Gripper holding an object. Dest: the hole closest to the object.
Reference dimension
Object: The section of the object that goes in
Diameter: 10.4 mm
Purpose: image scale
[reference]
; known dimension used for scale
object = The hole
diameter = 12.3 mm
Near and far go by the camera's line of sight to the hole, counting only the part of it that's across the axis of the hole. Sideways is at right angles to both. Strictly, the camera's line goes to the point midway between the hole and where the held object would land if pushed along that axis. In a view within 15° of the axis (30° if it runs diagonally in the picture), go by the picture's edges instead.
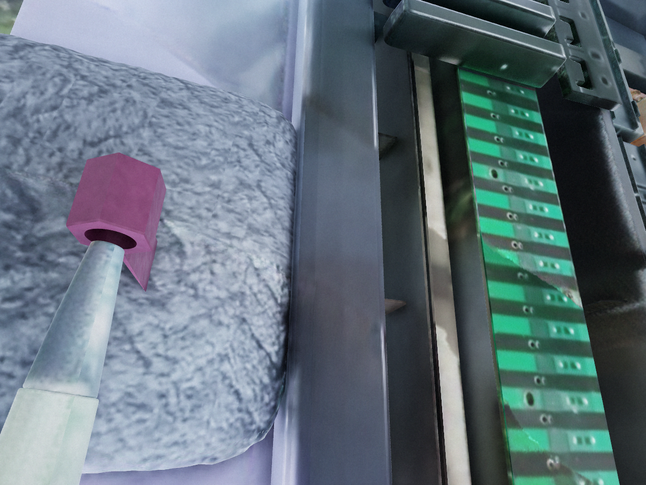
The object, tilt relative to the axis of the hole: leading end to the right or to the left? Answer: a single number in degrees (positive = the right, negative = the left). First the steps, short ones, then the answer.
Leading end at [108, 246]
50 mm back along its center line: [29, 466]
If it were straight, that would be at [47, 468]
The difference has a component of 18.1 px to the left
At about 5.55 px/mm, that's 18.1 / 5.55 = 3.3 mm
Its rear end leans asin(3.3 / 50) = 4° that way, so its leading end points to the right
Answer: +4
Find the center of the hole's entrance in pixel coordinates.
[111, 239]
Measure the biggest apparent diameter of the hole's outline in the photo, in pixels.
53 px
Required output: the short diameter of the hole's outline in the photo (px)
17 px
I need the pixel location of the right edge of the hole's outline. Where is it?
[136, 245]
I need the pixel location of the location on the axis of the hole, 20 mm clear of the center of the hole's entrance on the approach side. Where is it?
[89, 316]
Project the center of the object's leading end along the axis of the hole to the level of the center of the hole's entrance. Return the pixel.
[110, 239]
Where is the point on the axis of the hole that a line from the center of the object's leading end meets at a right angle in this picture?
[109, 246]
